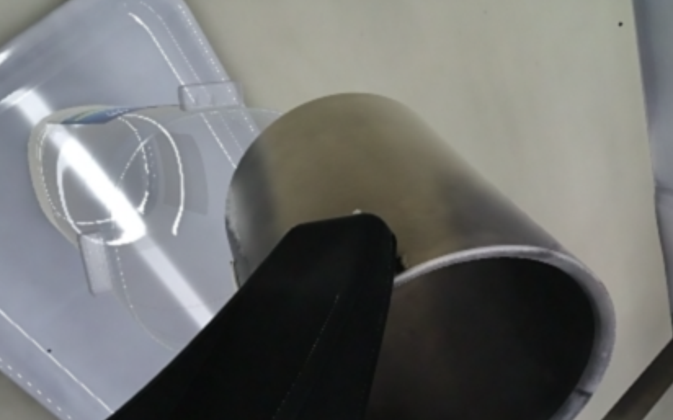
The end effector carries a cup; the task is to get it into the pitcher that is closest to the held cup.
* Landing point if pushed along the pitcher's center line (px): [311, 201]

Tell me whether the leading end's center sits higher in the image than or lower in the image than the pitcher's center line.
Higher

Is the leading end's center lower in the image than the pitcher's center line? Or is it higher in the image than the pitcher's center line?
Higher

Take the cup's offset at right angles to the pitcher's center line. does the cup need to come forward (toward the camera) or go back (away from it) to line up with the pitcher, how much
forward, 19 mm

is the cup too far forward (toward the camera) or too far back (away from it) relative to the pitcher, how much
too far back, 19 mm
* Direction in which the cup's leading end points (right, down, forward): [-0.23, -0.61, 0.76]

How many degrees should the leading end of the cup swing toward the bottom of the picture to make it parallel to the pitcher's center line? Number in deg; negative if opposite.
22

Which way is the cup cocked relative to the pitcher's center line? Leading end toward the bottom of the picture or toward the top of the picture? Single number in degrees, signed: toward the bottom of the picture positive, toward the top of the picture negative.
-22

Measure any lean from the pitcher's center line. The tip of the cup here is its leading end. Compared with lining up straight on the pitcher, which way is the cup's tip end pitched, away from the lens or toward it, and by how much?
Away from the lens, 11°

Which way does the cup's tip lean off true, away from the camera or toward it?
Away
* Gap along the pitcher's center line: 16 mm
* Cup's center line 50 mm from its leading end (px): [398, 309]
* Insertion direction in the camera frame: [-0.54, -0.32, 0.78]
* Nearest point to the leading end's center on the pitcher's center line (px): [267, 250]
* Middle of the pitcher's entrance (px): [242, 239]
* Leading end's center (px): [340, 210]
